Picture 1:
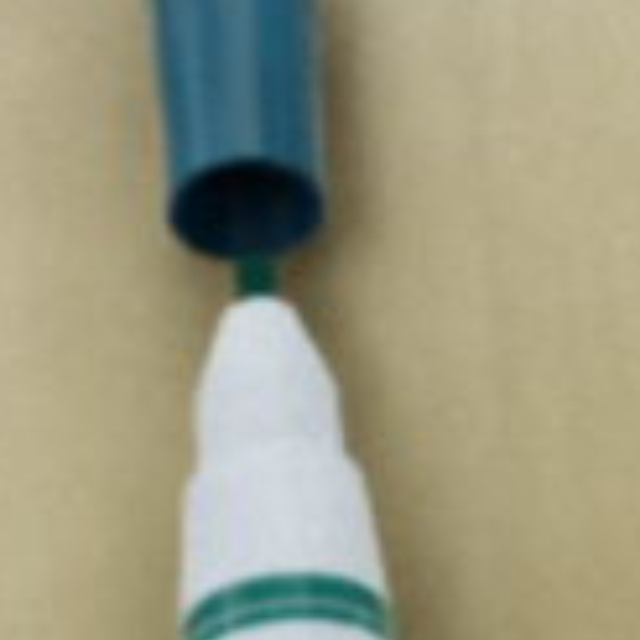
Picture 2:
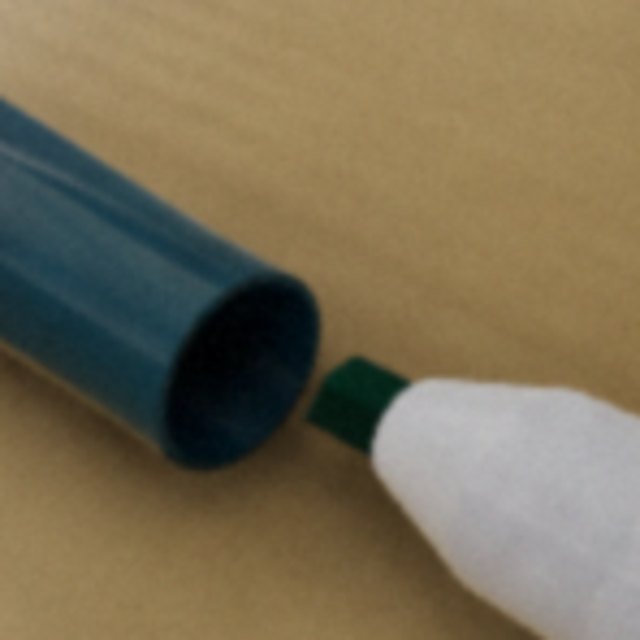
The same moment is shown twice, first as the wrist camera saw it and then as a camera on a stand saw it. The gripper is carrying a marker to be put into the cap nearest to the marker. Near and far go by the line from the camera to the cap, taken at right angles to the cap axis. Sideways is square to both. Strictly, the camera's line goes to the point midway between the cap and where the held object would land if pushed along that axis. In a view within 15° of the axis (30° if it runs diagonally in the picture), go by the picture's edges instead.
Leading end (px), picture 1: (253, 255)
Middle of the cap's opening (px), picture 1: (246, 211)
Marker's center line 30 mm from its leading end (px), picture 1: (279, 552)
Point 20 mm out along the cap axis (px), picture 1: (260, 408)
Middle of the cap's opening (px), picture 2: (241, 374)
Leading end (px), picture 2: (314, 389)
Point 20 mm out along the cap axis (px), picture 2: (495, 534)
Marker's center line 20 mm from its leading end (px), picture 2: (601, 545)
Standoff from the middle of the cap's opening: 6.2 mm
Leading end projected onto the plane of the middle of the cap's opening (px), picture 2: (243, 346)
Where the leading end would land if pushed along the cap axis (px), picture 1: (248, 195)
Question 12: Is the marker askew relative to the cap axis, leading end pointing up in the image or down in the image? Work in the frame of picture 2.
Down
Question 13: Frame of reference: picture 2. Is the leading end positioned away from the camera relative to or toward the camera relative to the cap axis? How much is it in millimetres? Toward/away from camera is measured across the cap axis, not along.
Toward, 1.4 mm
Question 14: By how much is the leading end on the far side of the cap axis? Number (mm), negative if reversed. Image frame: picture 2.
-1.4
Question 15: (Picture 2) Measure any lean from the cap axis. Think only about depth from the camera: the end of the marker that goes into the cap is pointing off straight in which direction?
Away from the camera
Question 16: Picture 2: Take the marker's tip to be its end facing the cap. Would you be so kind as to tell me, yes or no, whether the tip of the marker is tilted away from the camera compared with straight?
Yes
